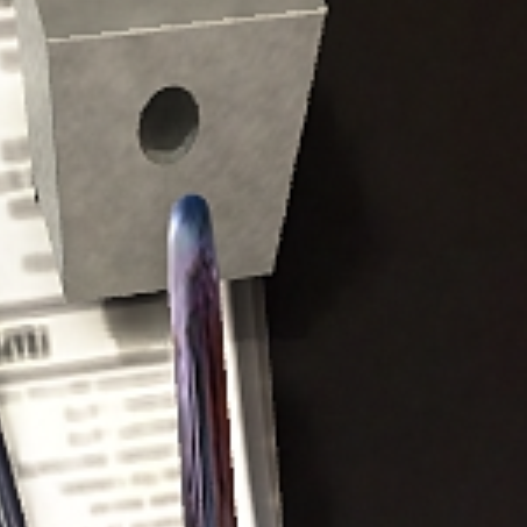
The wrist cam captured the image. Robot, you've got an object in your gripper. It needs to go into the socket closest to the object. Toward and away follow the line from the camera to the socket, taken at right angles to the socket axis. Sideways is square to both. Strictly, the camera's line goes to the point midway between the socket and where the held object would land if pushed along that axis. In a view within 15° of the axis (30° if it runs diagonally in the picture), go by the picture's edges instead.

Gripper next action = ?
Tilt the object's rear end 11° to the right, pivoting on its leading end. Shift the object 2.5 mm further from the camera. Then push it straight in.

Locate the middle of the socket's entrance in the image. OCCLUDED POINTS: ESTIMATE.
(168, 127)

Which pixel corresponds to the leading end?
(190, 214)

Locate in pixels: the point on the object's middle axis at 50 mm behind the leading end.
(205, 446)

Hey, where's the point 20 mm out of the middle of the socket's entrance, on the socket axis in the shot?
(193, 203)

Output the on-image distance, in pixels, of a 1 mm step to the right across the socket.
5.5

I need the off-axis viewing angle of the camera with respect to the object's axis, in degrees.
38°

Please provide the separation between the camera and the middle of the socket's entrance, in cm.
20.3 cm

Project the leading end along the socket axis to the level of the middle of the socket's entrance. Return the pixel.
(159, 117)

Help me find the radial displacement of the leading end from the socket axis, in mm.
2.7 mm
